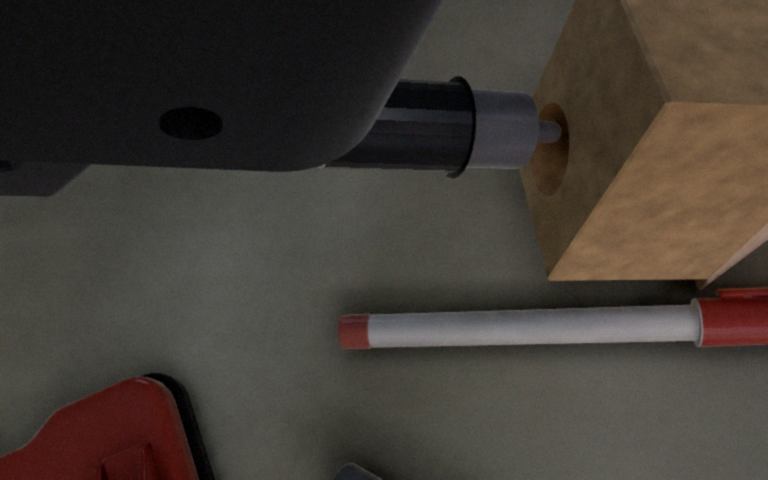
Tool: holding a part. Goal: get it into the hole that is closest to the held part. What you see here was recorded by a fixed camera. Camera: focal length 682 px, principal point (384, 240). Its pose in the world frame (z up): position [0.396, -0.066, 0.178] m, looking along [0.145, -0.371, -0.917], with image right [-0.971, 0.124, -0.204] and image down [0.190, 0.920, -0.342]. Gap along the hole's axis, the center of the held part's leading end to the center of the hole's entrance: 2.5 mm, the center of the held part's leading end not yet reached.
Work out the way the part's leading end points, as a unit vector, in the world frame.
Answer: [-0.88, -0.01, -0.48]
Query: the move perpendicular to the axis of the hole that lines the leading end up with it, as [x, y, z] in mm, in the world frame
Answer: [3.9, -2.4, -10.5]
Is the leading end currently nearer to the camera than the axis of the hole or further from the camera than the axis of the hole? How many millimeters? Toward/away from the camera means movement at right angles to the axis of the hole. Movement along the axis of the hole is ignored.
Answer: nearer, 10.8 mm
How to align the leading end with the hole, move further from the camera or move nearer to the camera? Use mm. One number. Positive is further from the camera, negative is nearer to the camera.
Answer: 10.8
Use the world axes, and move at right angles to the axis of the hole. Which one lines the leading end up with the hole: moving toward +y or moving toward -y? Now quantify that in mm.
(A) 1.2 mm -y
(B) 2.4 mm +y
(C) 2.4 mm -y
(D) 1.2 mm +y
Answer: C
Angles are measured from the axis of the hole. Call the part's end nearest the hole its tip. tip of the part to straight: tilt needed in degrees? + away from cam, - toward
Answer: -8.2°
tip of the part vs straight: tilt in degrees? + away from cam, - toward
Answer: +8.2°
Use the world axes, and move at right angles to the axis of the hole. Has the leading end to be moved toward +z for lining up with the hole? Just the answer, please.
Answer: no
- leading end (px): (559, 132)
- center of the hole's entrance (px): (548, 149)
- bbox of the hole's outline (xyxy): [530, 102, 569, 196]
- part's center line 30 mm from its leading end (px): (425, 126)
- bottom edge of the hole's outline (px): (545, 196)
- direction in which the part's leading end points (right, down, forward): [0.95, -0.01, 0.31]
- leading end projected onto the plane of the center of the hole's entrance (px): (570, 132)
